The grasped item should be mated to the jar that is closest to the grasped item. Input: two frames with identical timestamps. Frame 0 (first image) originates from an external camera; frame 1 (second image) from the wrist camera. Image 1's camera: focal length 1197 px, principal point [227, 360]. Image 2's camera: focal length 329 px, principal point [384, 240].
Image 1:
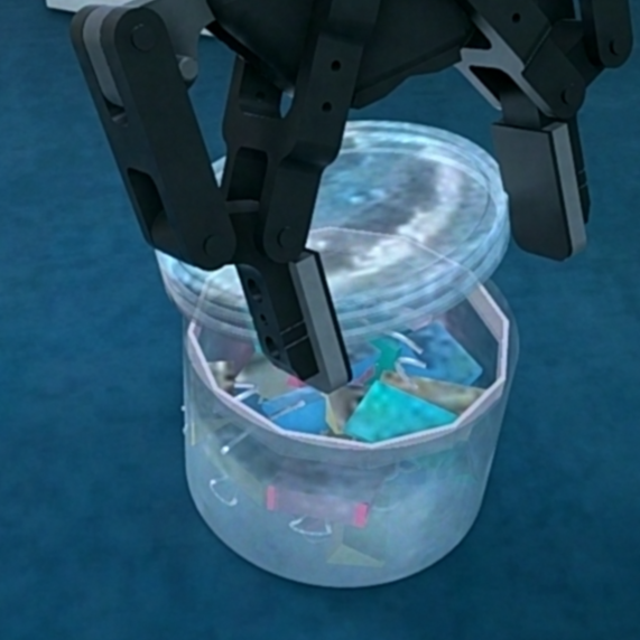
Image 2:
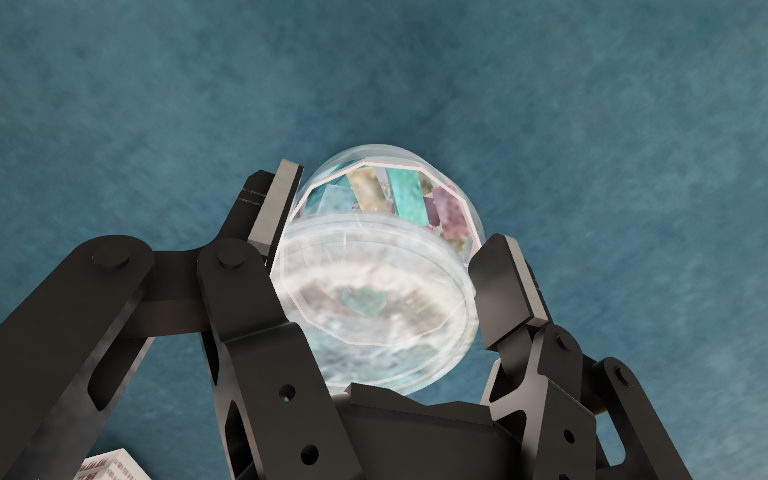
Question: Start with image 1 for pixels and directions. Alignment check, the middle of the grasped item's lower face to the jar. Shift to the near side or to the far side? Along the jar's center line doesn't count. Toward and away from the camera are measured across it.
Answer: near side
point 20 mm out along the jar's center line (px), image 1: [354, 274]
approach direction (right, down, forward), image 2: [-0.06, -0.35, 0.93]
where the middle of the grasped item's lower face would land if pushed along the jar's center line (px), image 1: [328, 283]
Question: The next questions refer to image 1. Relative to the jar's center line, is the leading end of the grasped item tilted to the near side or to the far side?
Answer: near side
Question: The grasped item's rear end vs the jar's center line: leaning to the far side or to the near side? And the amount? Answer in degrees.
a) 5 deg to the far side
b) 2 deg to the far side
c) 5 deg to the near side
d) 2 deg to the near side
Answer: a
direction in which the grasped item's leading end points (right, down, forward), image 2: [-0.08, -0.56, 0.82]
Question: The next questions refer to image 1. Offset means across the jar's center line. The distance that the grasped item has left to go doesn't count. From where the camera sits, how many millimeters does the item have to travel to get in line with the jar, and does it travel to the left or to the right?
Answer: 7.3 mm, to the right
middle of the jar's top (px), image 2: [381, 264]
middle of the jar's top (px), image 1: [349, 326]
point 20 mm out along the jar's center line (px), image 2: [383, 285]
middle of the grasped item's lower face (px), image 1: [332, 241]
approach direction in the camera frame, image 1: [-0.01, 0.71, 0.70]
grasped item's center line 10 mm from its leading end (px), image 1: [327, 212]
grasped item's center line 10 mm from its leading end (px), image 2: [353, 331]
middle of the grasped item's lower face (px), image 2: [353, 313]
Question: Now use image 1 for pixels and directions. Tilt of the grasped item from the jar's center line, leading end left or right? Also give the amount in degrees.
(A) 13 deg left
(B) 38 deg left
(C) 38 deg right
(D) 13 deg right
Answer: D
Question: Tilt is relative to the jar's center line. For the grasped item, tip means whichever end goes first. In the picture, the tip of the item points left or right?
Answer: right
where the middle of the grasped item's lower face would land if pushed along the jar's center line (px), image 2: [354, 293]
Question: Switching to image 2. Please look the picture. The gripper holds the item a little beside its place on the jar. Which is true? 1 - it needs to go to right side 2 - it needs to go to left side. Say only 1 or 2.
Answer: 1
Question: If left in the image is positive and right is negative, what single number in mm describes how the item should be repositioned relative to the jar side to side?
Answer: -12.7 mm
